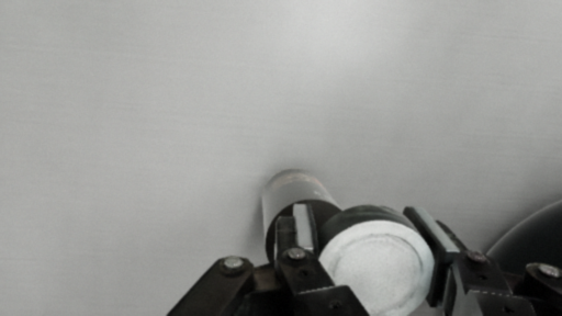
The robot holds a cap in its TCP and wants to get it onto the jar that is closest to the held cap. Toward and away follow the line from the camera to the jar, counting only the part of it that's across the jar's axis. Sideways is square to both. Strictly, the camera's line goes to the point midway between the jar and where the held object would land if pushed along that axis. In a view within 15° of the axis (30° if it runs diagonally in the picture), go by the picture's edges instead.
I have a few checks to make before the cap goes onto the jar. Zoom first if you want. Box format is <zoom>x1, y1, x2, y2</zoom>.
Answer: <zoom>210, 36, 490, 316</zoom>
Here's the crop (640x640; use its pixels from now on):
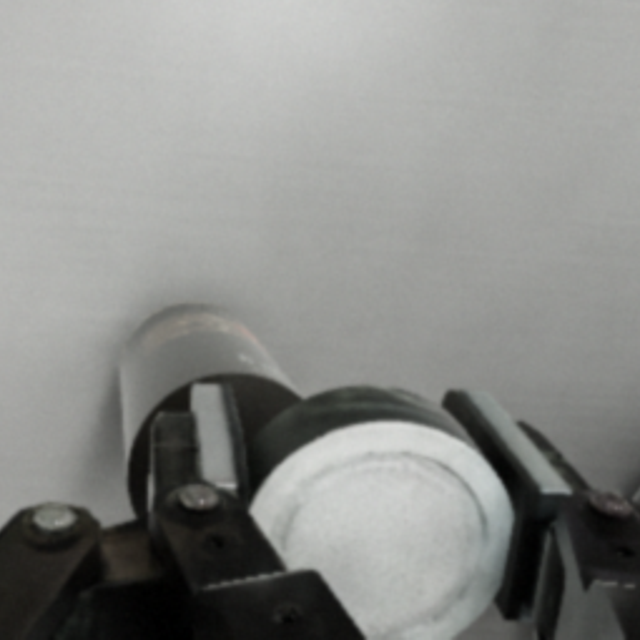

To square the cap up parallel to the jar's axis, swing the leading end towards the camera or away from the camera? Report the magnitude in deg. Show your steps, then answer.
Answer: If it were straight, the cap would be seen about 25° from end-on
It's seen about 35° from end-on
Its back end leans 35 - 25 = 10° away from the camera, so its leading end points towards the camera
So: away, 10 degrees

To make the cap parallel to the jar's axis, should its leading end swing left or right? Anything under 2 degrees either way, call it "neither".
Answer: left
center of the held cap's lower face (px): [356, 502]
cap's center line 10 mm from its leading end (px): [372, 539]
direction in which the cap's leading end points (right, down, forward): [-0.04, -0.32, 0.95]
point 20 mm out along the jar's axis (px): [246, 514]
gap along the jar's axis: 33.2 mm
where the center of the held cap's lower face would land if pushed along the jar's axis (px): [310, 439]
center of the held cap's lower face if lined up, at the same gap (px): [259, 546]
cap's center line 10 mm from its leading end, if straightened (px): [374, 527]
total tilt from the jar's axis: 11 degrees
